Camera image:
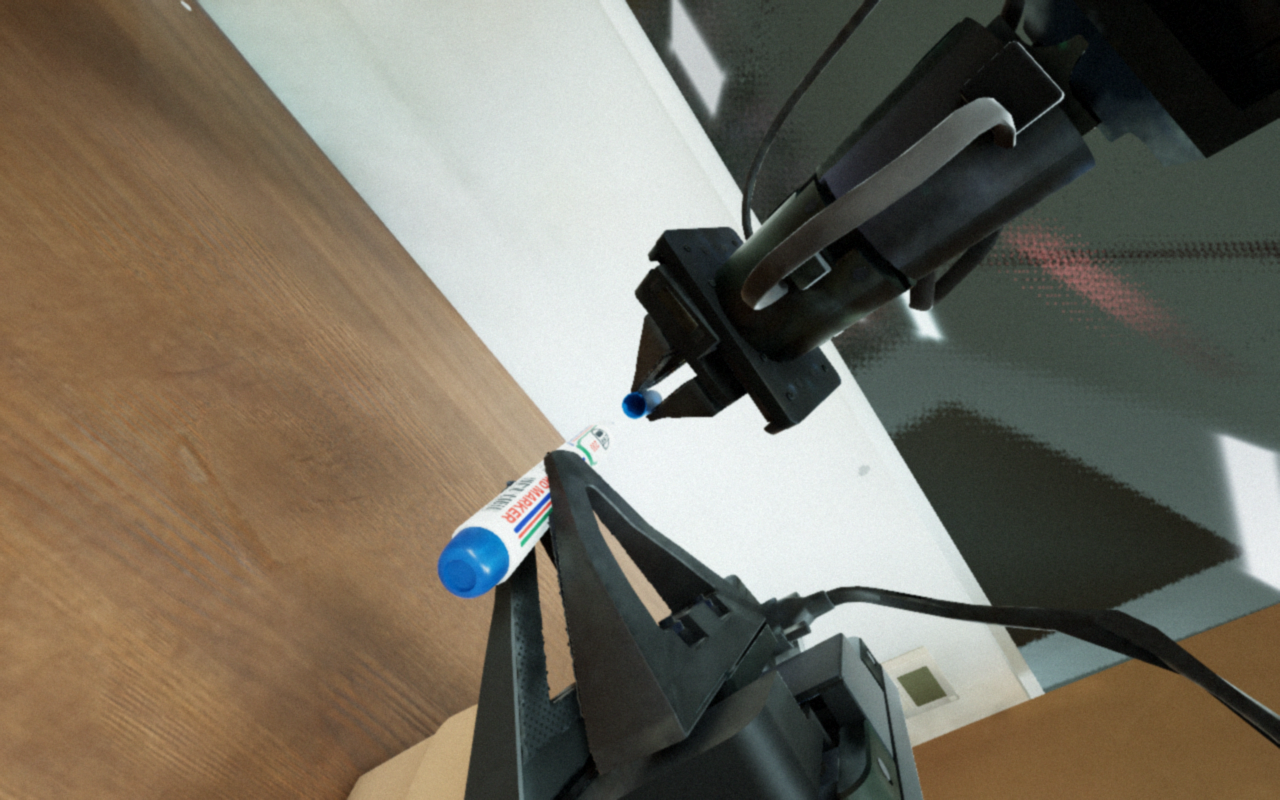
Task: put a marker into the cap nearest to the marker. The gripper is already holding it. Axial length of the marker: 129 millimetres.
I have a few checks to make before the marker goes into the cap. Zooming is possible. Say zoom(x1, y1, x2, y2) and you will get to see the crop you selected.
zoom(560, 370, 660, 470)
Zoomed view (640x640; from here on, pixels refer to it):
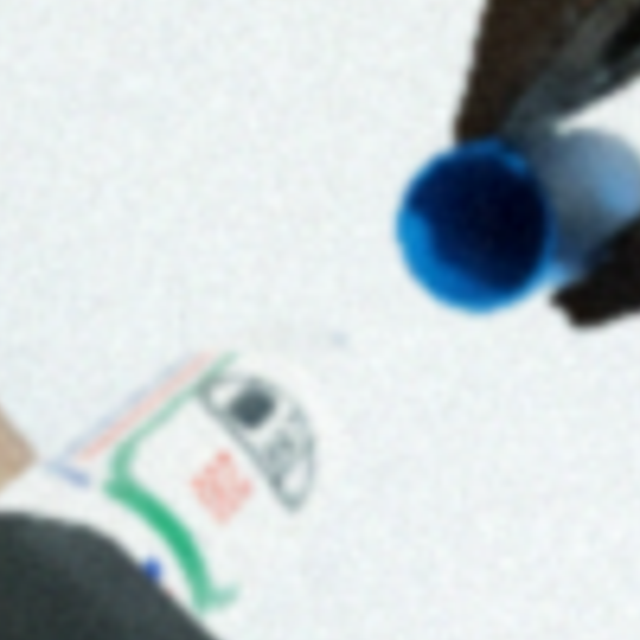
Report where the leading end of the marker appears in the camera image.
(335, 346)
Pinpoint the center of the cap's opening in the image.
(475, 229)
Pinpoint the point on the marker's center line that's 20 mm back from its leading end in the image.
(268, 412)
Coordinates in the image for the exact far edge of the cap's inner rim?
(408, 250)
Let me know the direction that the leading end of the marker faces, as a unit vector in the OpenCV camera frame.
[0.18, -0.19, 0.97]
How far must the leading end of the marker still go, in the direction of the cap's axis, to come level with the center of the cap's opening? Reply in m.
0.026 m
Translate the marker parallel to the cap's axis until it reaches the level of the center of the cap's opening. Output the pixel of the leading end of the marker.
(440, 308)
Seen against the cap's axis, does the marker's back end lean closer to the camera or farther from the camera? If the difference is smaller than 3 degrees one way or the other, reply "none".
closer
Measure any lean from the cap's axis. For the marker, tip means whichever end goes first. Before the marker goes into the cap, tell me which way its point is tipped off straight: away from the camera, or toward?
Away
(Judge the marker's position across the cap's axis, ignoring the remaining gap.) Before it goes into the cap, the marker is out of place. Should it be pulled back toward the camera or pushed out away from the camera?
Pulled back
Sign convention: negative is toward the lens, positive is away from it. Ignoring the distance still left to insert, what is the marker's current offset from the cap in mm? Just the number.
5
